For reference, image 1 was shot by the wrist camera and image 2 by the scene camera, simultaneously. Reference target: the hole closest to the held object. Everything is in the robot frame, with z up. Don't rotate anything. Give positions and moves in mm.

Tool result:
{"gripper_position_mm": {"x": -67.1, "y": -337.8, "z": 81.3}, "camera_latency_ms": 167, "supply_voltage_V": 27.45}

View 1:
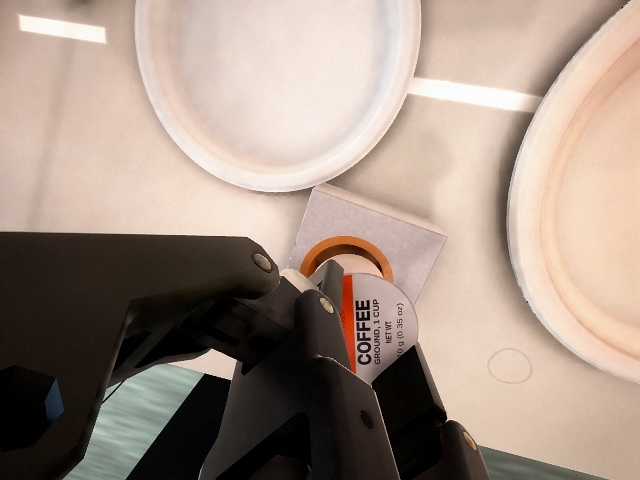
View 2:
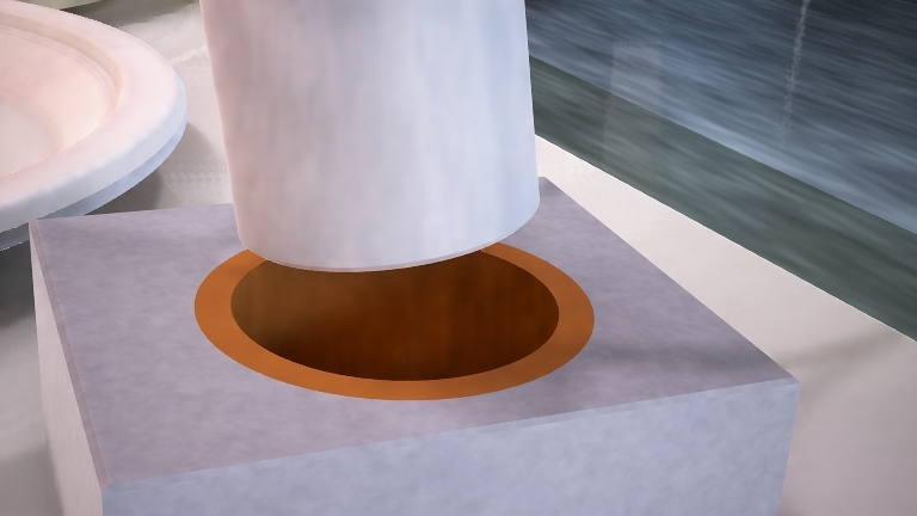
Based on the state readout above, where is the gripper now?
{"x": -67.1, "y": -337.8, "z": 81.3}

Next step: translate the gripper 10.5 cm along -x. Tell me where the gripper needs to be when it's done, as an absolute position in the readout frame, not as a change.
{"x": -172.1, "y": -337.8, "z": 81.3}
